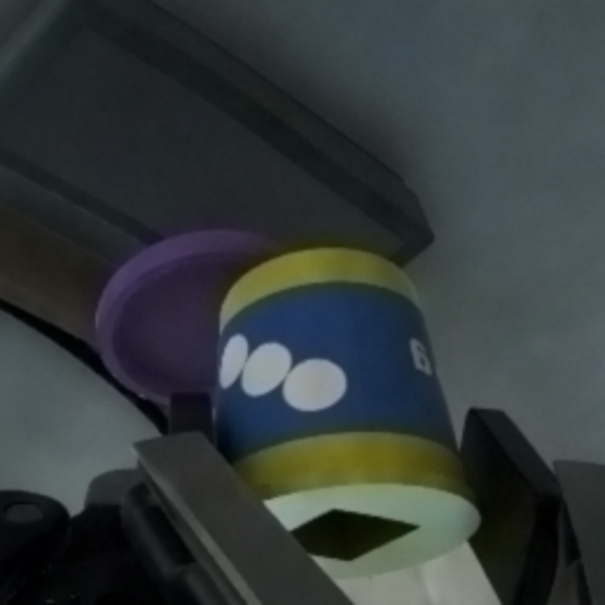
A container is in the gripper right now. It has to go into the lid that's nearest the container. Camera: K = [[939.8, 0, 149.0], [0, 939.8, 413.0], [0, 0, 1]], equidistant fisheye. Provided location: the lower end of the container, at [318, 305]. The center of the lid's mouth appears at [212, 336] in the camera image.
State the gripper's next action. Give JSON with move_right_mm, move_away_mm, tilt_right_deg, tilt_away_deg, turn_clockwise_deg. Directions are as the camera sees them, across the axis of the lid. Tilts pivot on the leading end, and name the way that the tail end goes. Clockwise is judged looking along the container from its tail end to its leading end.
{"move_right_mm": -22.5, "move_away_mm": 19.8, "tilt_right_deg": 4, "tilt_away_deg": -12, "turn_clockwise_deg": 0}
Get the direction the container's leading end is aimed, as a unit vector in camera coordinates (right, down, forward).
[0.00, -0.89, 0.46]
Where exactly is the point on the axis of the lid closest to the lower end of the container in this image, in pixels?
[217, 389]
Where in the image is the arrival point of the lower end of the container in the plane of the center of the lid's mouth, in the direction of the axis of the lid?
[306, 253]
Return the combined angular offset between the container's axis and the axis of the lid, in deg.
12
